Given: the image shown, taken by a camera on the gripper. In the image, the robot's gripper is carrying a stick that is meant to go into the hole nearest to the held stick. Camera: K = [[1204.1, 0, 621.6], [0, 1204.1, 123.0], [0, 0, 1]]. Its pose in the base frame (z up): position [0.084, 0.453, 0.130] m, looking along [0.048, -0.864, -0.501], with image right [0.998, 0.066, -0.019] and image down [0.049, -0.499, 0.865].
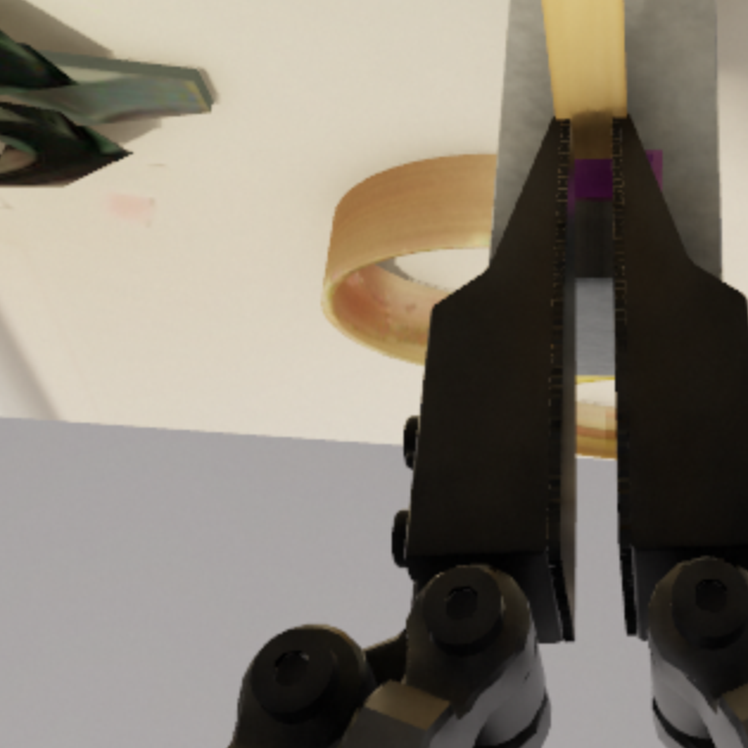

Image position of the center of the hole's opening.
[601, 175]

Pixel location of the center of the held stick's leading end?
[594, 153]

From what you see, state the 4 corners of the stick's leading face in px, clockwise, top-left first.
[562, 149], [625, 147], [625, 158], [562, 159]

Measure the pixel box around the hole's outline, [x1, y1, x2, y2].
[548, 153, 652, 197]

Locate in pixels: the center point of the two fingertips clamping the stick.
[592, 109]

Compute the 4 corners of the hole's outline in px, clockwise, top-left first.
[551, 153], [652, 154], [652, 197], [548, 196]

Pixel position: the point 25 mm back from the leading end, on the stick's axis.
[585, 29]

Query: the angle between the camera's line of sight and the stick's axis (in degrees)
33.1 degrees

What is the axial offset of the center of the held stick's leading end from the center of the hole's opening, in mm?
2.9 mm

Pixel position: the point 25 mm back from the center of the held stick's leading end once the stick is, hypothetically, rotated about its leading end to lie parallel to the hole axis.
[586, 43]

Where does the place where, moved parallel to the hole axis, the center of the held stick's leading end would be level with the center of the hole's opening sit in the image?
[594, 164]

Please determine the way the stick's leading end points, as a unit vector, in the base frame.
[0.09, -0.99, 0.08]

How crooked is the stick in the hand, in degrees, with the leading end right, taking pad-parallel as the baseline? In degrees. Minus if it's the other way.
-0.6

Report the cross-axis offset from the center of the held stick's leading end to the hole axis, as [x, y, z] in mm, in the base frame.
[0.9, 0.1, 1.5]

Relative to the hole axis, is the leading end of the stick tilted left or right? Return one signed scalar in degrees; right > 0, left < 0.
0.1

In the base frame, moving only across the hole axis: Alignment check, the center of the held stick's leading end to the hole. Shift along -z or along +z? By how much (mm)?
+z, 1.5 mm

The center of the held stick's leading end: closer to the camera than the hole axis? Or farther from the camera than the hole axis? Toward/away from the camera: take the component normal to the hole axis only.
farther

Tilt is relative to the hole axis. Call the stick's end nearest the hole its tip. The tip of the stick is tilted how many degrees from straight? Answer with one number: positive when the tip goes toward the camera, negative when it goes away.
+4.4°

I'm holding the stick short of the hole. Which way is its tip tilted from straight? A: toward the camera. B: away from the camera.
A

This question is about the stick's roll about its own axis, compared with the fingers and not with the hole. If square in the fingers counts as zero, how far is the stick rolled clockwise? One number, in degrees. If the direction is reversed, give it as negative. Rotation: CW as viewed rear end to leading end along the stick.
0.5
